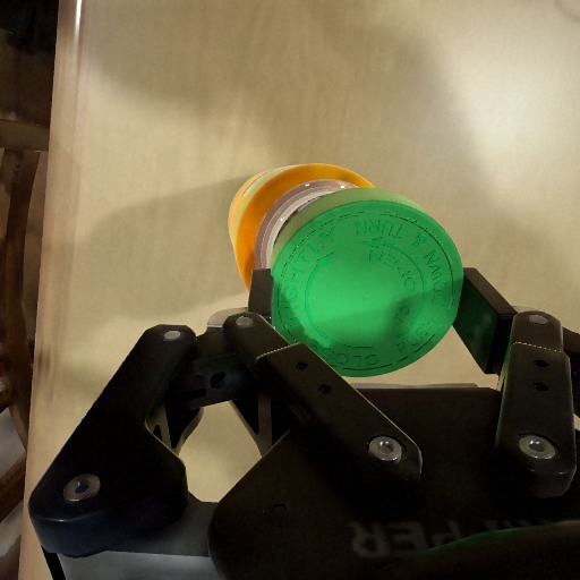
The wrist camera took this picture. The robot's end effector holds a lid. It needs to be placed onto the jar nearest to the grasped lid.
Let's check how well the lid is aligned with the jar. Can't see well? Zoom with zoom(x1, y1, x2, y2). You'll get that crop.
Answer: zoom(250, 130, 530, 410)
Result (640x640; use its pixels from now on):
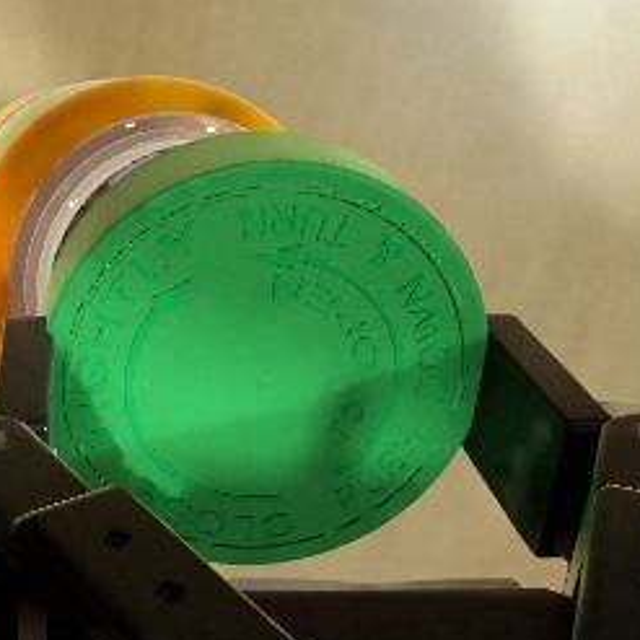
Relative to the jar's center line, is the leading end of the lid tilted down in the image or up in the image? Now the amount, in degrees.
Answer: up, 10°
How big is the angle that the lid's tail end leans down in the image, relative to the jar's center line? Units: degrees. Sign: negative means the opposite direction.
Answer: 10
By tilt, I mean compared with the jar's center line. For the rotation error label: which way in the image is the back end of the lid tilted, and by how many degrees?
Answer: Left, 7°
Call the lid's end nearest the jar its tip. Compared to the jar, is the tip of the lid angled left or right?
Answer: Right.
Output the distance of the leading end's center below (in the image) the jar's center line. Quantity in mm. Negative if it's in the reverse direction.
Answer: 0.1
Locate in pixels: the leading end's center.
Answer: (245, 335)
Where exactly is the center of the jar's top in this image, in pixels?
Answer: (201, 301)
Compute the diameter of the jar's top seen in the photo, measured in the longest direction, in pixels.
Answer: 312 px
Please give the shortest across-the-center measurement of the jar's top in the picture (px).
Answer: 293 px
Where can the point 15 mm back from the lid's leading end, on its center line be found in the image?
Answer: (260, 373)
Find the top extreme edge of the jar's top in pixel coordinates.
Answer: (205, 142)
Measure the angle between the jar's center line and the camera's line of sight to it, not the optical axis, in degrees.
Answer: 18°
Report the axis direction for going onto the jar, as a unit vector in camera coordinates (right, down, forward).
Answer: [-0.15, -0.25, 0.96]
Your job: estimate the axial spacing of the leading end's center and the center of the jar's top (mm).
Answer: 30.1 mm
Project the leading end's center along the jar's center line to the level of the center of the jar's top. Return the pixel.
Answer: (200, 302)
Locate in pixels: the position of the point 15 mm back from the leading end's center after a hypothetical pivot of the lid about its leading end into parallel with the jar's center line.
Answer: (273, 356)
